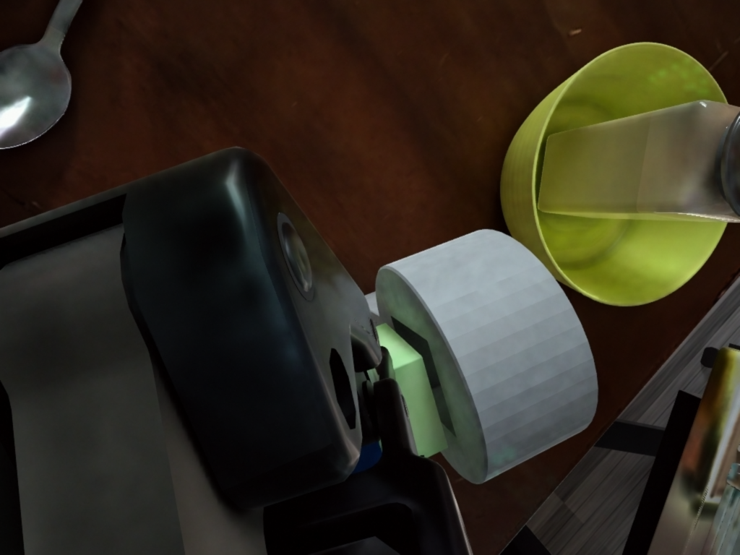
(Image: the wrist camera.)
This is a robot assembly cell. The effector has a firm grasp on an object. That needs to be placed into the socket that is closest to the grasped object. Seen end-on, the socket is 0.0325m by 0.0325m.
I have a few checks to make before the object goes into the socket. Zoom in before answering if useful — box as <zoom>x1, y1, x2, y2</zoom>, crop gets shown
<zoom>320, 240, 600, 520</zoom>
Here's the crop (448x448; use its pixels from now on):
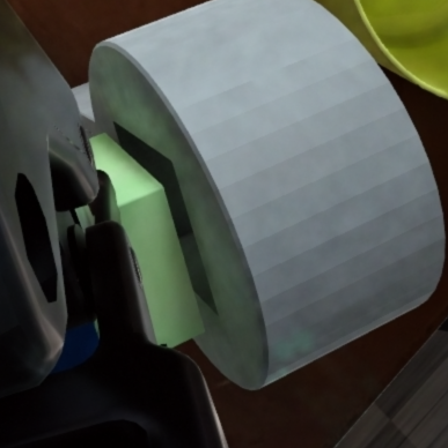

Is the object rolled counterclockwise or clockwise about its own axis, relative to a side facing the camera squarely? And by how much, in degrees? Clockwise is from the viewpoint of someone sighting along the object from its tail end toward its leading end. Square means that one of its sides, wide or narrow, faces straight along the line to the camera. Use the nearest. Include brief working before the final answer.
Across its leading end, its midline runs from (130, 155) to (171, 290)
Square to the camera, that would run from (119, 152) to (185, 301)
So it's rolled about 31° clockwise
=> 31° clockwise

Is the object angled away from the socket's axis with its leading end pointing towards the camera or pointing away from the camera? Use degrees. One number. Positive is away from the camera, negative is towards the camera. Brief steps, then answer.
If it were straight, the object would be seen about 77° from end-on
It's seen about 78° from end-on
Its tail end leans 78 - 77 = 1° away from the camera, so its leading end points towards the camera
=> -1

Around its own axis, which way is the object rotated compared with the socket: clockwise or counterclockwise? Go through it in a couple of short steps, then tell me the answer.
Across its leading end, its midline runs from (130, 155) to (171, 290)
Matched to the socket, that would run from (128, 154) to (173, 292)
So it's rolled about 4° clockwise
=> Clockwise

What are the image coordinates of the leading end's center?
(151, 224)

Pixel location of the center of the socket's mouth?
(161, 210)

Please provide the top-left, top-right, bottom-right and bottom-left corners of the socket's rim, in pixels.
(112, 120), (171, 160), (219, 317), (153, 248)

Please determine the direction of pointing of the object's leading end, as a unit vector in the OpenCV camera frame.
[0.91, -0.35, 0.21]

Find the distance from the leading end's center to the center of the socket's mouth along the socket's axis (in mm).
3.1

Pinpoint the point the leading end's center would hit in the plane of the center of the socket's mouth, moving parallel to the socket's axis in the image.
(165, 218)

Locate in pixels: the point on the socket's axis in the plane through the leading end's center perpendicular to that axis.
(147, 216)
